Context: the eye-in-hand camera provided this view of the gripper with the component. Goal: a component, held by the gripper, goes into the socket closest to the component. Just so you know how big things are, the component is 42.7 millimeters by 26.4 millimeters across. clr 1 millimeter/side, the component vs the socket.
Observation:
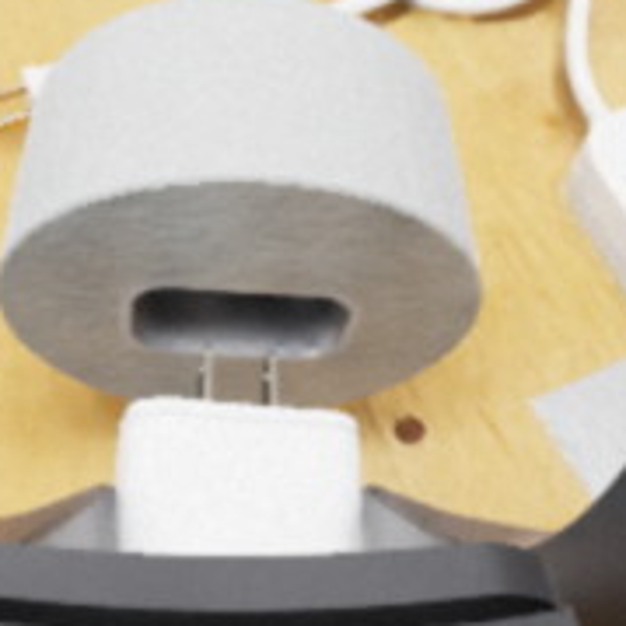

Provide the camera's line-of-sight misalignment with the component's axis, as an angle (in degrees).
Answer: 65

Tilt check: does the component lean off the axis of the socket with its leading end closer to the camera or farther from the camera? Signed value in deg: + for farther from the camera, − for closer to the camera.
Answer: -1

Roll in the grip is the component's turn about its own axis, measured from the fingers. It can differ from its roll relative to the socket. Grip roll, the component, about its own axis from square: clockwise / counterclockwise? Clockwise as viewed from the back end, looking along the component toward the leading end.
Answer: Clockwise

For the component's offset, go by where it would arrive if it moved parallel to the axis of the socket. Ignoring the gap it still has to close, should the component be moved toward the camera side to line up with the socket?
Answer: No

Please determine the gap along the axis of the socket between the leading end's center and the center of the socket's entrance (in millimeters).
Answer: 10.4

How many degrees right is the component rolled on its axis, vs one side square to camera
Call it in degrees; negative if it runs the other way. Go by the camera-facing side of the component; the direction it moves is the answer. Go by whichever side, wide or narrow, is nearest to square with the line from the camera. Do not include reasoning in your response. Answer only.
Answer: 14

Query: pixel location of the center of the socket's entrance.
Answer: (238, 326)

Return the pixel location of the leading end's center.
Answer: (237, 353)

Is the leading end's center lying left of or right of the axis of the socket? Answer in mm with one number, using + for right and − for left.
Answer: -0.1

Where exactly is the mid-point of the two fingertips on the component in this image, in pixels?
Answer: (230, 505)

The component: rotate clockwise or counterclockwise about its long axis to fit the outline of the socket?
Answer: Counterclockwise

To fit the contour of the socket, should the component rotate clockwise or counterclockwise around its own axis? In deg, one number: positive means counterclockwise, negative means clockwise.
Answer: 8

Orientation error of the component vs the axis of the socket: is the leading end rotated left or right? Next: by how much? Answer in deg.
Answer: 0°

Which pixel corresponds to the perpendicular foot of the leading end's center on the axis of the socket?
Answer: (237, 370)

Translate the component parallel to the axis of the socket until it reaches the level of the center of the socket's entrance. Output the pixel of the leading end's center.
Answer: (238, 308)
